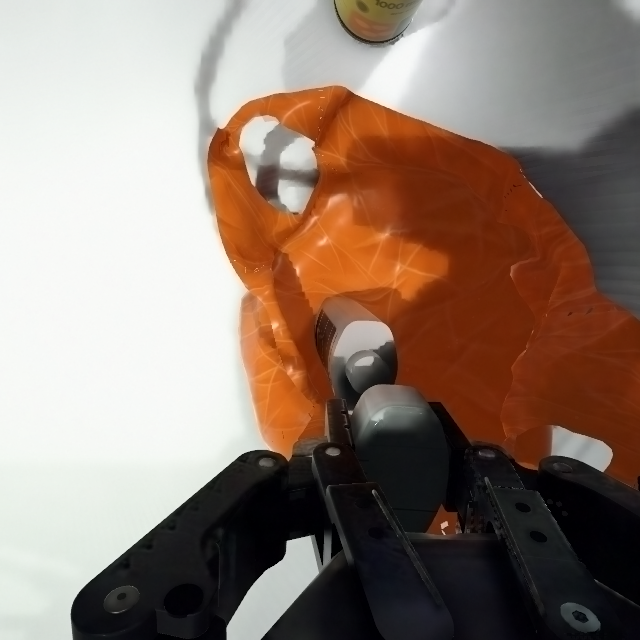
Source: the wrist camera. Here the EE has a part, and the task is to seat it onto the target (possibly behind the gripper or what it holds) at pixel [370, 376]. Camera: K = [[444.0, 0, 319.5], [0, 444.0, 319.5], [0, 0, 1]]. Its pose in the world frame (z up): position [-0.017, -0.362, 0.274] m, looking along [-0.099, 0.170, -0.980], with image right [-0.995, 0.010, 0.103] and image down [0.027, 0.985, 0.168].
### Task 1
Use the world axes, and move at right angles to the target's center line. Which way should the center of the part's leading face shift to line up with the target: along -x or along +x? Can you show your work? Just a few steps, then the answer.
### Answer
Move right ≈ 2.5 mm, along [-1.00, 0.01, 0.00]
Move down in the image ≈ -12.5 mm, along [0.01, 1.00, 0.00]
x: 2.5 × -1.0 + -12.5 × 0.01 = -2.6 mm
So: -x
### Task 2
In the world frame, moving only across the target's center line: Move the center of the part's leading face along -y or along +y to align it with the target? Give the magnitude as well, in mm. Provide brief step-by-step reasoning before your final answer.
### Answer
Move right ≈ 2.5 mm, along [-1.00, 0.01, 0.00]
Move down in the image ≈ -12.5 mm, along [0.01, 1.00, 0.00]
y: 2.5 × 0.01 + -12.5 × 1.0 = -12.5 mm
So: -y, 12.5 mm
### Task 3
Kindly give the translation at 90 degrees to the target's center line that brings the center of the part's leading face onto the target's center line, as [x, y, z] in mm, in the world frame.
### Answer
[-2.6, -12.5, 0.0]
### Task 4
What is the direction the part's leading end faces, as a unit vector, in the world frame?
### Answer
[-0.08, -0.03, -1.00]
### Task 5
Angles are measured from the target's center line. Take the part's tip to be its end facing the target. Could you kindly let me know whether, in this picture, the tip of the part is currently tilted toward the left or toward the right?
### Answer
The tip is tilted toward the right.
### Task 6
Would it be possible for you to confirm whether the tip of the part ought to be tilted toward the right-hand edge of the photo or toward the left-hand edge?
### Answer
It ought to be tilted toward the left-hand edge.
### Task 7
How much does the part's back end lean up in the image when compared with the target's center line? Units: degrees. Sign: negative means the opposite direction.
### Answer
-2
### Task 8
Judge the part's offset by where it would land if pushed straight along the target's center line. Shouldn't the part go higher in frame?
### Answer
Yes
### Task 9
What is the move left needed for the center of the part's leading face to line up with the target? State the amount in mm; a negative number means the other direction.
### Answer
-2.5
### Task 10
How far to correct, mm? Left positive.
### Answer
-2.5 mm
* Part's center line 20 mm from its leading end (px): [399, 477]
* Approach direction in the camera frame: [-0.10, -0.17, 0.98]
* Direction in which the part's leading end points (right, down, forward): [-0.03, -0.20, 0.98]
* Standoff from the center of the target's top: 41.8 mm
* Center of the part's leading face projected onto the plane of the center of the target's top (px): [363, 403]
